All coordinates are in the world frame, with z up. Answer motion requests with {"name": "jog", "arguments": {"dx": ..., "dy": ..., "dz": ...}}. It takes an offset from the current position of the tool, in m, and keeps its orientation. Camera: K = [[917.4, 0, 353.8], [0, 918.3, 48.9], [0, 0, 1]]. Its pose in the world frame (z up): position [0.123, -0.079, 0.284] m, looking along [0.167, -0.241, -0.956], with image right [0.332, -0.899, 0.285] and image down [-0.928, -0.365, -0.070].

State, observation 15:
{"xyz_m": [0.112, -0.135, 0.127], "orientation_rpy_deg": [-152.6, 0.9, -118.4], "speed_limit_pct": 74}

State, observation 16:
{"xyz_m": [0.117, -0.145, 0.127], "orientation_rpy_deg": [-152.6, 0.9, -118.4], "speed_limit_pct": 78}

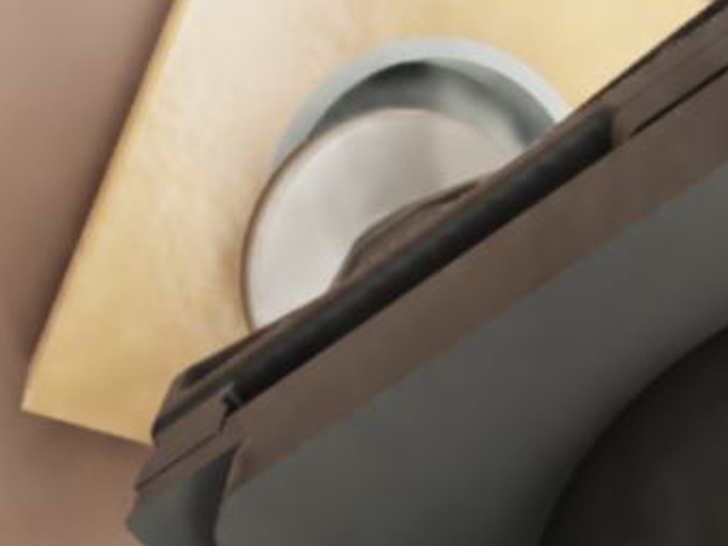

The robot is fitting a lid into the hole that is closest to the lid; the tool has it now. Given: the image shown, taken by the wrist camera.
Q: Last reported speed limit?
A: 78%
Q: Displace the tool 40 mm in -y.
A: {"name": "jog", "arguments": {"dx": 0.000, "dy": -0.040, "dz": 0.000}}
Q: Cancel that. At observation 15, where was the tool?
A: [0.112, -0.135, 0.127]
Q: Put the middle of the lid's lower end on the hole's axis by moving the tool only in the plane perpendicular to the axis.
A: {"name": "jog", "arguments": {"dx": 0.012, "dy": -0.007, "dz": 0.000}}
